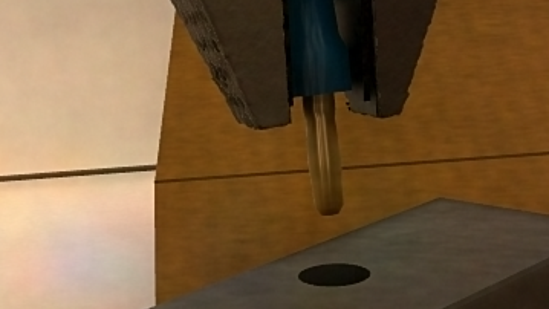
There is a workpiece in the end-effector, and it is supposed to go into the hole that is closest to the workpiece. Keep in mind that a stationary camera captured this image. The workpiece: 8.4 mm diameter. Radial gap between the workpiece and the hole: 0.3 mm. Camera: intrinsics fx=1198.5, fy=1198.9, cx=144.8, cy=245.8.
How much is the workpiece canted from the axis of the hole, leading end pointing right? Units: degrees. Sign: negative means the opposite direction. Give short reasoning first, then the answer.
Leading end at (330, 215)
20 mm back along its center line: (313, 55)
If it were straight, that would be at (323, 56)
The difference has a component of 9.2 px left
At about 8.31 px/mm, that's 9.2 / 8.31 = 1.1 mm
Its back end leans asin(1.1 / 20) = 3° that way, so its leading end points right
So: 3
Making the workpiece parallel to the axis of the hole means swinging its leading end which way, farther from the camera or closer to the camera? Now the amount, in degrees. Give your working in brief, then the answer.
If it were straight, the workpiece would be seen about 74° from end-on
It's seen about 84° from end-on
Its back end leans 84 - 74 = 10° farther from the camera, so its leading end points closer to the camera
So: farther, 10°
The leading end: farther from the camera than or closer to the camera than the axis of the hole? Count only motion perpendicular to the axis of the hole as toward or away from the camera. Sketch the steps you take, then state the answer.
Leading end at (330, 215), hole at (334, 274)
Gap along the axis ≈ 7.2 mm
Pushed straight in, it lands at (332, 270)
Its miss has a component of 4.6 px farther from the camera
Scale that way ≈ 2.54 px/mm
Offset = 4.6 / 2.54 = 1.8 mm
So: farther
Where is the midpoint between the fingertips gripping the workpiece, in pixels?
(315, 66)
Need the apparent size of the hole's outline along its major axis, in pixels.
72 px
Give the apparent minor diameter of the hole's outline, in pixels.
23 px
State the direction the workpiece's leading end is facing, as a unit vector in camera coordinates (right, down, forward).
[0.12, 0.99, 0.12]
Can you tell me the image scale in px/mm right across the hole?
8.1
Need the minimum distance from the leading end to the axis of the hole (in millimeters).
1.8 mm
